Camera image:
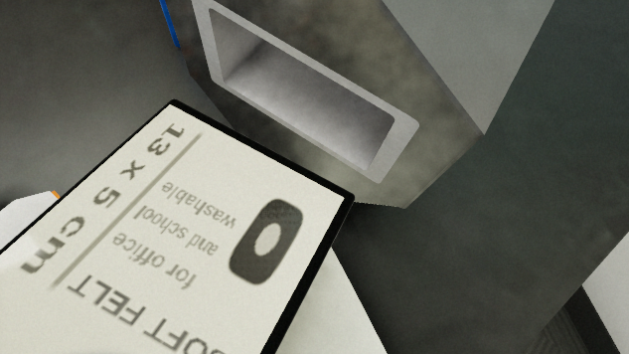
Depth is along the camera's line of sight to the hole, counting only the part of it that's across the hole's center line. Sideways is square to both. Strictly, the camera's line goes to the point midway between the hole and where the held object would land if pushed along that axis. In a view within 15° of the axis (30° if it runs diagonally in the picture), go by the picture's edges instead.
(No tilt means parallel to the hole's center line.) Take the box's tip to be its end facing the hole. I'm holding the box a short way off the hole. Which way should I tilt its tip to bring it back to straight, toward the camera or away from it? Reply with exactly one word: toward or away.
toward

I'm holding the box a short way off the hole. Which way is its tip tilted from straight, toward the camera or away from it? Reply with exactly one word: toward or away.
away

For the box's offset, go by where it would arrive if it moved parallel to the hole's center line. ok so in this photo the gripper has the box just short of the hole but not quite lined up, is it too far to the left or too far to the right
too far to the right

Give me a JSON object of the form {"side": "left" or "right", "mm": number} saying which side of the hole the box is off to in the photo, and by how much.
{"side": "right", "mm": 5.3}

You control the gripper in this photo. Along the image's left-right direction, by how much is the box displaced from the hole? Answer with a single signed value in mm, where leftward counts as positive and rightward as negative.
-5.3 mm

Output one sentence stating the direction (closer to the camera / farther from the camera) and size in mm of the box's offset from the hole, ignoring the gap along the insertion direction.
The box is 3.7 mm farther from the camera.

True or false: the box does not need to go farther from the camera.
True
